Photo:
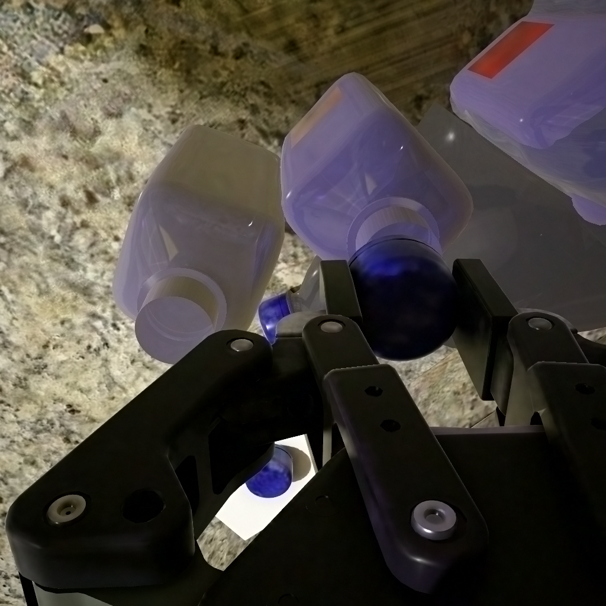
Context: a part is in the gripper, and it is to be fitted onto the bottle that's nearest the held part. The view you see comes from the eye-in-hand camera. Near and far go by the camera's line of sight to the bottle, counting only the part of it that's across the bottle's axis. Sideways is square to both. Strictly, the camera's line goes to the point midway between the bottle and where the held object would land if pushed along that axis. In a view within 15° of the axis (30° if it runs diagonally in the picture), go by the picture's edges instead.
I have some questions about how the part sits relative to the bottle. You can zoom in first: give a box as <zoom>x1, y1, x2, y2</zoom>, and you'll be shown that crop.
<zoom>250, 150, 460, 360</zoom>
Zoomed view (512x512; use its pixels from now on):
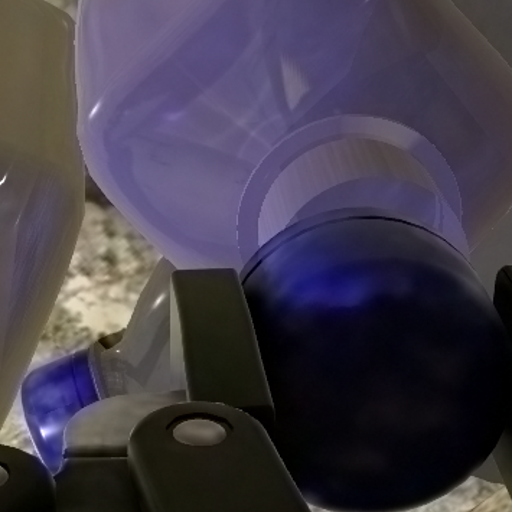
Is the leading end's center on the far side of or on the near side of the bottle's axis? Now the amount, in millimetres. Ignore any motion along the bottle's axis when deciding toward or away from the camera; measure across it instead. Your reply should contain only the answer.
4.2 mm to the near side
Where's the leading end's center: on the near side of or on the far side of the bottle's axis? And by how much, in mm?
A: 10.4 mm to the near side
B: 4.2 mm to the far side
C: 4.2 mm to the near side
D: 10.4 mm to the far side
C
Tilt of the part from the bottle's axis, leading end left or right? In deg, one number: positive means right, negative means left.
0
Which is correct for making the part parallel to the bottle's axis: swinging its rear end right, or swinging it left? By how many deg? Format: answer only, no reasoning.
0°
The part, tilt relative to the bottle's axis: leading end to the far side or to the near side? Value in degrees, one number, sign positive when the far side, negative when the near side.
+1
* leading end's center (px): (352, 331)
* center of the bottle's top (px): (369, 272)
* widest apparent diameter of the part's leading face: 266 px
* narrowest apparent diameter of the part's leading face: 237 px
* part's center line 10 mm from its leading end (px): (366, 368)
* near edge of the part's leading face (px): (303, 217)
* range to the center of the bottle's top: 19.9 cm
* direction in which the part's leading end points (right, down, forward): [-0.02, -0.43, 0.90]
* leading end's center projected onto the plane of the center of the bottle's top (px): (324, 259)
